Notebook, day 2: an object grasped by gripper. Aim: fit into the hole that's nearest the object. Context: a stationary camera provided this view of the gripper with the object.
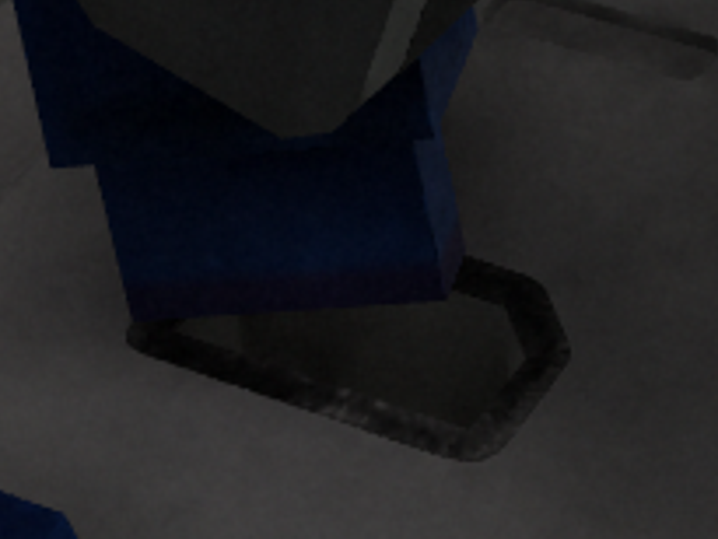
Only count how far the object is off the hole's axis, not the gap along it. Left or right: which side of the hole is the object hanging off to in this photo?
left
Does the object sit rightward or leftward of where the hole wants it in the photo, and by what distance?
Leftward, 2.9 mm
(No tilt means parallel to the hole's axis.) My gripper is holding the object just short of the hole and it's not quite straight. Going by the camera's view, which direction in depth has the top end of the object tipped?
Away from the camera
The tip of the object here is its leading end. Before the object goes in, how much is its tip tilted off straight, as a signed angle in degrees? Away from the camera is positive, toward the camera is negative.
-14°
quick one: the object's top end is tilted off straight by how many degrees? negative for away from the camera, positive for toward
-14°
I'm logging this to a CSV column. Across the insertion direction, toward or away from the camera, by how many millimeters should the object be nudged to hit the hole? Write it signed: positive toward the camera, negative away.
1.6
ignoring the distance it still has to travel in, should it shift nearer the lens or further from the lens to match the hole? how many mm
nearer the lens, 1.6 mm
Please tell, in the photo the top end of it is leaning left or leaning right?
left
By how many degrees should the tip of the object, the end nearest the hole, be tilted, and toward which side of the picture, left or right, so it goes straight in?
4° to the left
